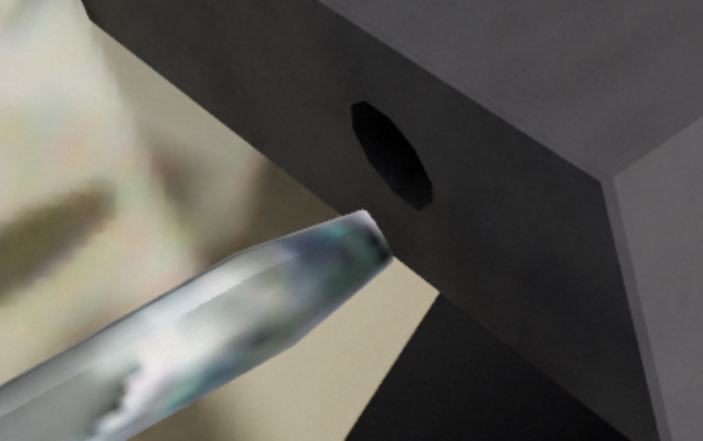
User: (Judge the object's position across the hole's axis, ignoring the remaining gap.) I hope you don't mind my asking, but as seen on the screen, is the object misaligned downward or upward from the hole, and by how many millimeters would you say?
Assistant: Downward, 4.8 mm
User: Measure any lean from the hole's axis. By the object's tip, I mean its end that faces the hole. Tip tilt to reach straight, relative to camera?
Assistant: 10° away from the camera.
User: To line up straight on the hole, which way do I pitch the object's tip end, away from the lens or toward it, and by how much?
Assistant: Away from the lens, 10°
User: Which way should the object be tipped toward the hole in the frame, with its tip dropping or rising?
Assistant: rising
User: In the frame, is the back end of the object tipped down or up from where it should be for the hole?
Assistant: up
